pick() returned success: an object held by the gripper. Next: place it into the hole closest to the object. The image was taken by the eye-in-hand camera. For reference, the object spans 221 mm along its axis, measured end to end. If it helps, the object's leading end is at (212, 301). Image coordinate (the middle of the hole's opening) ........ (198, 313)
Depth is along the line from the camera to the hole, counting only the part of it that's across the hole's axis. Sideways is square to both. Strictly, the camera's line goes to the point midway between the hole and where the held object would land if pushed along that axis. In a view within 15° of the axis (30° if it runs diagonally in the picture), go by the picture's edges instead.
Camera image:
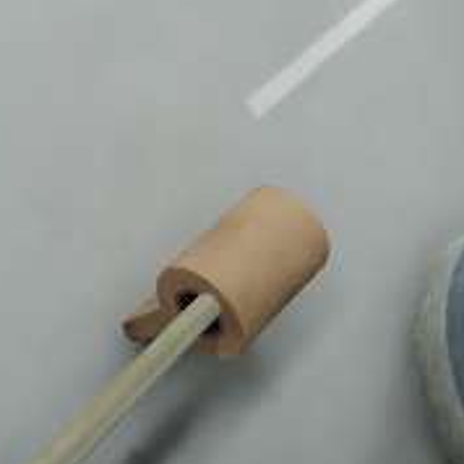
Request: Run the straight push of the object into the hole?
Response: Not yet. Swing the object's back end 4° toward the camera, pivoting on its leading end. Move the object 7.1 mm away from the camera. Then push it straight in.
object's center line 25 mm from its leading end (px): (99, 418)
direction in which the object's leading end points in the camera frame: [0.65, -0.51, 0.57]
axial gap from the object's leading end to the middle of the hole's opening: 1.3 mm
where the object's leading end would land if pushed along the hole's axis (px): (217, 296)
